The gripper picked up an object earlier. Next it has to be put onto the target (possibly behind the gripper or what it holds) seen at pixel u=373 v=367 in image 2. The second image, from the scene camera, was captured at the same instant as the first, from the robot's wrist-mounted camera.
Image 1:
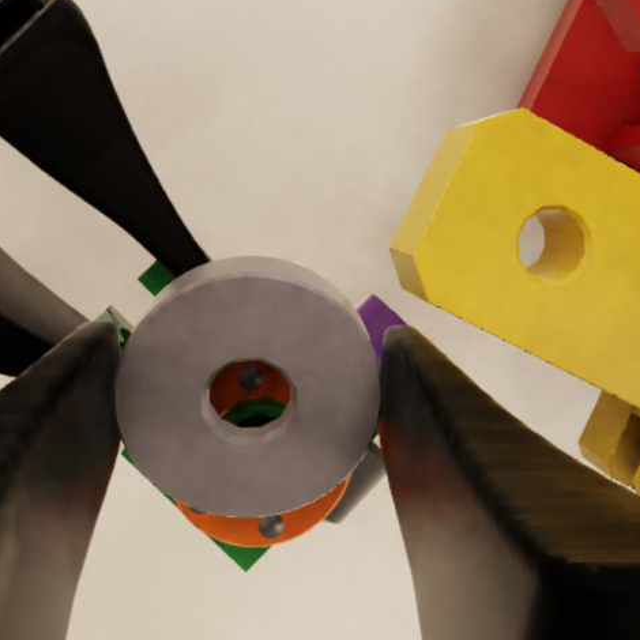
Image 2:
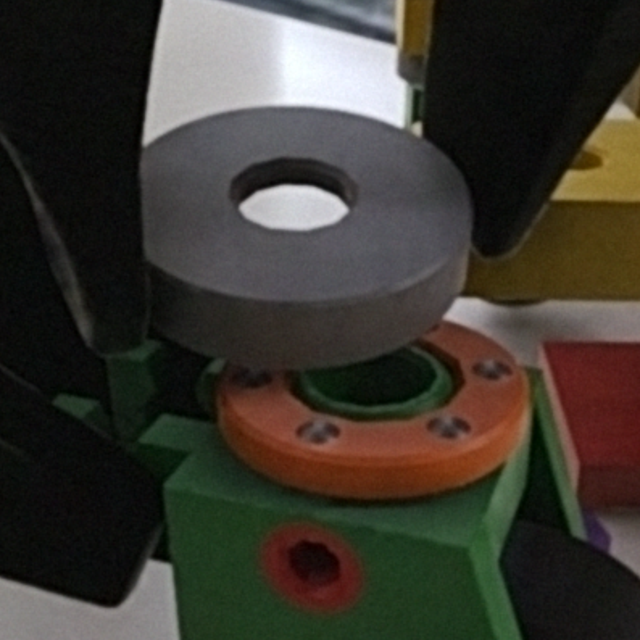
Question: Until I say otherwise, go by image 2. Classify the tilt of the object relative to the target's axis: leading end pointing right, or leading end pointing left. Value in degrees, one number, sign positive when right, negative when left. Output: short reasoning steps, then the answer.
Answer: Leading end at (294, 257)
10 mm back along its center line: (293, 194)
If it were straight, that would be at (292, 186)
The difference has a component of 1.9 px right
At about 7.66 px/mm, that's 1.9 / 7.66 = 0.2 mm
Its rear end leans asin(0.2 / 10) = 1° that way, so its leading end points left
=> -1

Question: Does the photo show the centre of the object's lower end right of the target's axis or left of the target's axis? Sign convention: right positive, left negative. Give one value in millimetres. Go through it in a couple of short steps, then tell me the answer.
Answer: Leading end at (294, 257), target at (373, 367)
Gap along the axis ≈ 8.7 mm
Pushed straight on, it lands at (295, 314)
Its miss has a component of 77.9 px left
Scale that way ≈ 7.46 px/mm
Offset = 77.9 / 7.46 = 10.4 mm
=> -10.4

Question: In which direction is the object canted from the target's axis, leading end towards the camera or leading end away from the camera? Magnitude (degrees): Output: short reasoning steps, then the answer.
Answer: Leading end at (294, 257)
10 mm back along its center line: (293, 194)
If it were straight, that would be at (292, 186)
The difference has a component of 6.0 px towards the camera
At about 2.6 px/mm, that's 6.0 / 2.6 = 2.3 mm
Its rear end leans asin(2.3 / 10) = 13° that way, so its leading end points away from the camera
=> Away, 13°

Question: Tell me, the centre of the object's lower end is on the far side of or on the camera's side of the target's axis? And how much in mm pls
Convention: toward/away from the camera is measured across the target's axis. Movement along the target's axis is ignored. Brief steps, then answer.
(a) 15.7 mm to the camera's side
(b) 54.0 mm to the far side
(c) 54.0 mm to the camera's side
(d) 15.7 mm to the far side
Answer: Image 2: leading end at (294, 257), target at (373, 367)
Image 1: leading end at (251, 373), target at (262, 453)
Let g be the gap along the axis, d the offset away from image 2's camera, and s the offset to the right in image 2
s ≈ -10.4 mm
In image 2 it looks 14.9 mm out along the axis: 0.88 g + 0.48 d + 0.02 s = 14.9
In image 1 it looks -14.2 mm out along the axis: 0.37 g - 0.75 d + 0.54 s = -14.2
Solving: g = 8.6 mm, d = 15.7 mm
=> d

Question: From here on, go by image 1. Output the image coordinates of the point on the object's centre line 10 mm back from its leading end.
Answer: (249, 400)

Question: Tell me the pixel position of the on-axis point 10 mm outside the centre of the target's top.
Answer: (265, 473)

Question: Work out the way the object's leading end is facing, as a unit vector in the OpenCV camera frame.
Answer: [-0.06, -0.21, 0.98]

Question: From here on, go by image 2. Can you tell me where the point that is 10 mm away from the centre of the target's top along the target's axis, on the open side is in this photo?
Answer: (374, 296)

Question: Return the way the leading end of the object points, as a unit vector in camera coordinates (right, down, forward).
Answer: [-0.06, 0.73, 0.68]

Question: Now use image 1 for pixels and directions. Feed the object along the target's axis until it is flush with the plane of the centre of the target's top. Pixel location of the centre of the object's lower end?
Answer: (248, 362)
